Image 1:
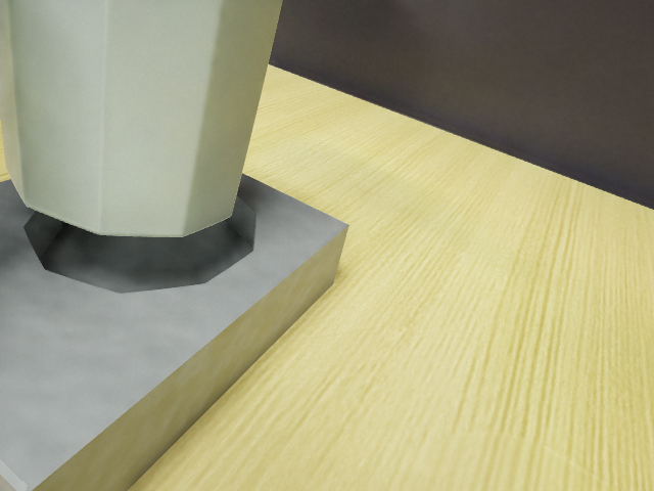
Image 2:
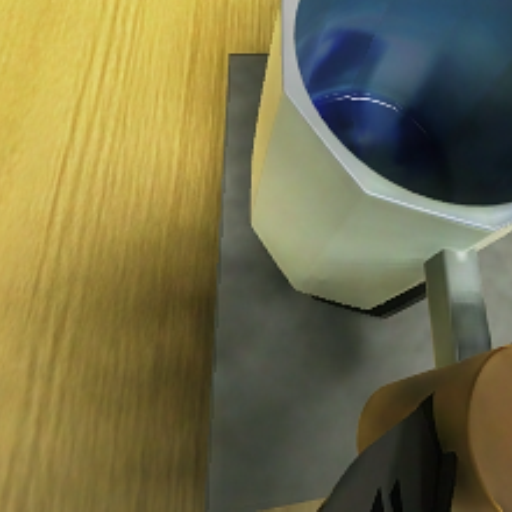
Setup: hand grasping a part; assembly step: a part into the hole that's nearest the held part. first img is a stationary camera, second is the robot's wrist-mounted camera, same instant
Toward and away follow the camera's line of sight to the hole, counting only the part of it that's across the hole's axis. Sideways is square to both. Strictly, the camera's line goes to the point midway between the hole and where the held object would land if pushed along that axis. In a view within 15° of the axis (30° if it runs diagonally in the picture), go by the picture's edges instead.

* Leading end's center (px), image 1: (134, 180)
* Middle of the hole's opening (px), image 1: (152, 219)
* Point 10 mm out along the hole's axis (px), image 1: (151, 198)
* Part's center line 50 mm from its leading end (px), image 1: (145, 48)
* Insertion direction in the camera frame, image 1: [-0.19, 0.80, 0.57]
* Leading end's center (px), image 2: (355, 182)
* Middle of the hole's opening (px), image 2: (373, 190)
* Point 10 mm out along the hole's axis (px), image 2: (378, 185)
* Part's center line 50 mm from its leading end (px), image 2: (390, 130)
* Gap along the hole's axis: 13.3 mm
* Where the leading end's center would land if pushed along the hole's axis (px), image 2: (350, 189)
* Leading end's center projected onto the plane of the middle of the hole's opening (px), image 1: (136, 209)
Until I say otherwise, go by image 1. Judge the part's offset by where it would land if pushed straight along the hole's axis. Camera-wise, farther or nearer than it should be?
Farther
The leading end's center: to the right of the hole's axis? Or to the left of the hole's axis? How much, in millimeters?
Left, 5.6 mm
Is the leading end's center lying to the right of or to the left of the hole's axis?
Left
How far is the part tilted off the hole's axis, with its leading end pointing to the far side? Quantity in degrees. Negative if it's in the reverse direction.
-1.2
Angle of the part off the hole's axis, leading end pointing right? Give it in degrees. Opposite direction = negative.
-7.3
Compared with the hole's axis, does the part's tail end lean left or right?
Right
